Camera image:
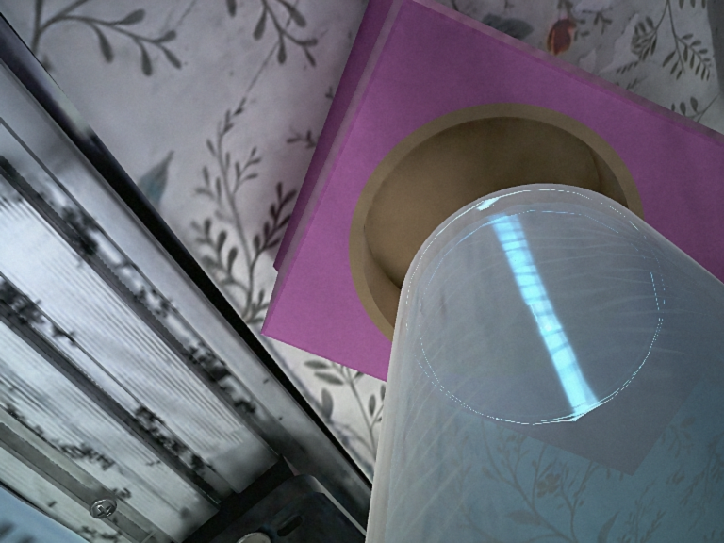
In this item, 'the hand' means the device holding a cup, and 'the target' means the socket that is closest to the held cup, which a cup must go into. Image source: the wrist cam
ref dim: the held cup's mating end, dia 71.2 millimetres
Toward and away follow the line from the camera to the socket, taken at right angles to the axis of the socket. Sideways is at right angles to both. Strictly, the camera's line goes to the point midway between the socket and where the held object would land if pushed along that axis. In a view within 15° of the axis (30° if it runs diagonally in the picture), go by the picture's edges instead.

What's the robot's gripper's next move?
Move the cup 3.3 mm left and 8.0 mm toward the camera. Then slide it straight in.
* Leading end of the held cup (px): (533, 312)
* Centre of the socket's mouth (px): (495, 250)
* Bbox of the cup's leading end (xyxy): [399, 182, 671, 426]
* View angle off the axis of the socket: 23 degrees
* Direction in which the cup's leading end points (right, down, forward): [0.03, -0.38, 0.92]
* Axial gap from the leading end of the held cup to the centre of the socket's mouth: 26.2 mm
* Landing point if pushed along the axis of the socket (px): (516, 270)
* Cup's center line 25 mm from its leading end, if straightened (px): (554, 363)
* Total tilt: 1 degree
